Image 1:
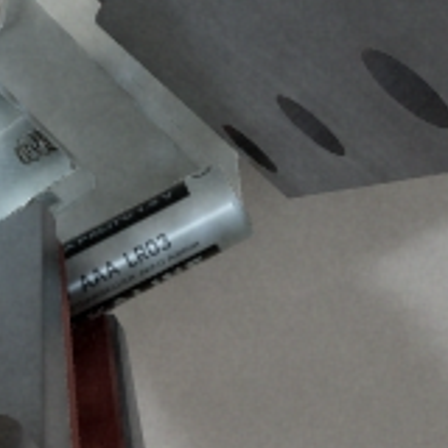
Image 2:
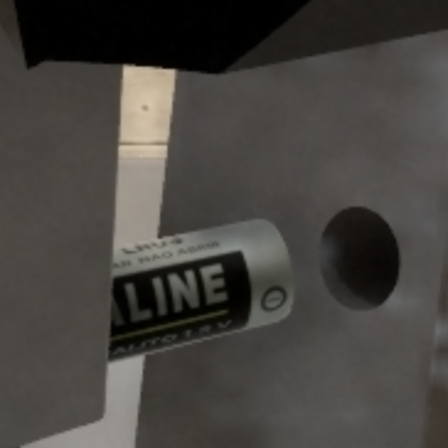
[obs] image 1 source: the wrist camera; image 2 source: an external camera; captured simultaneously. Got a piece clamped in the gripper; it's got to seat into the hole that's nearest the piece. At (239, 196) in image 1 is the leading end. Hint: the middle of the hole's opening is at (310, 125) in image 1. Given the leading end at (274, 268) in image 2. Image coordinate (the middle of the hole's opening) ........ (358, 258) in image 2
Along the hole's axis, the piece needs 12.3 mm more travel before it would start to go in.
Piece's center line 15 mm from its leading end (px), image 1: (130, 253)
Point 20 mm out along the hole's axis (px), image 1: (201, 247)
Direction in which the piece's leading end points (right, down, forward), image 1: [0.88, -0.46, -0.13]
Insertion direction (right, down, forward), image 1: [0.67, -0.74, 0.04]
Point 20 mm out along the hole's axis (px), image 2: (223, 278)
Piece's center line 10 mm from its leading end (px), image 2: (178, 290)
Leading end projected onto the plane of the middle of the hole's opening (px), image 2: (353, 257)
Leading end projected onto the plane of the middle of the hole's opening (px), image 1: (306, 122)
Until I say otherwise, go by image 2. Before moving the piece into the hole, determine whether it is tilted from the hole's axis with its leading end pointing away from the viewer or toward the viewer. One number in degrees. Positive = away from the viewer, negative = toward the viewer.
-22
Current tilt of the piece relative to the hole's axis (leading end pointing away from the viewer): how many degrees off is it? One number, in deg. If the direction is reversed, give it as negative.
-22
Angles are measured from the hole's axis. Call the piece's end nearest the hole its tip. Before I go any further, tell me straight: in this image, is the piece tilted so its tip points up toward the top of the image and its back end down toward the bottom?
Yes
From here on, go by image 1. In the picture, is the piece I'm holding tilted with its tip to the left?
No
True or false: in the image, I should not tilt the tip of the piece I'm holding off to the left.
False
